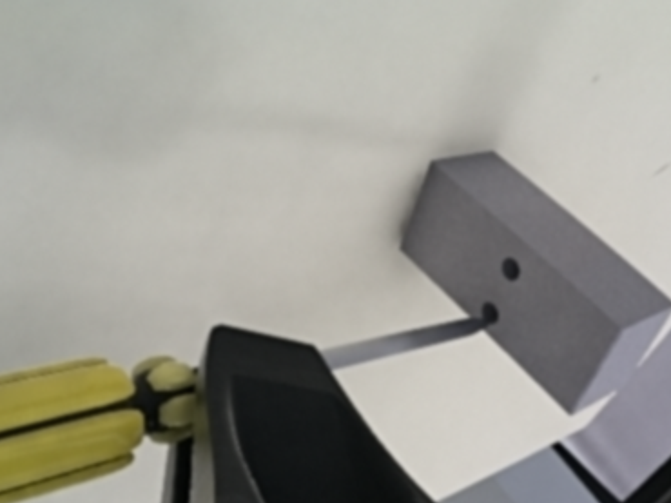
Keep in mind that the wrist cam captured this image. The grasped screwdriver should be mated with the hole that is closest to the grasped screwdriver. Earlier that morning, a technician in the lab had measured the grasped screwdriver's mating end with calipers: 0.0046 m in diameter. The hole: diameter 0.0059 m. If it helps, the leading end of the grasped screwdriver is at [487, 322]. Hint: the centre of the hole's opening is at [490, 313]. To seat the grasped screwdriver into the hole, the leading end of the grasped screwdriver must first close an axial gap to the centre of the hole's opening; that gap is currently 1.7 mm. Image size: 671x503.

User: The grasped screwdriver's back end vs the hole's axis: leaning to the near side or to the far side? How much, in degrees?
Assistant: near side, 13°
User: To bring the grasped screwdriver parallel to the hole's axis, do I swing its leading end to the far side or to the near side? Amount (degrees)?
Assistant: near side, 13°
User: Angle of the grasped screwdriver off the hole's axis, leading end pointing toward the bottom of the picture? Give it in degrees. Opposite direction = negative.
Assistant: 4
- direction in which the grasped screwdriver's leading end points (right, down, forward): [0.59, -0.19, 0.78]
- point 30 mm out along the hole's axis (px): [402, 345]
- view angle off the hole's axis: 45°
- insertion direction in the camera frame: [0.72, -0.30, 0.62]
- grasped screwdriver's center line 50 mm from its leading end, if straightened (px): [330, 382]
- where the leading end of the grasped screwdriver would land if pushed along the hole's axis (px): [492, 320]
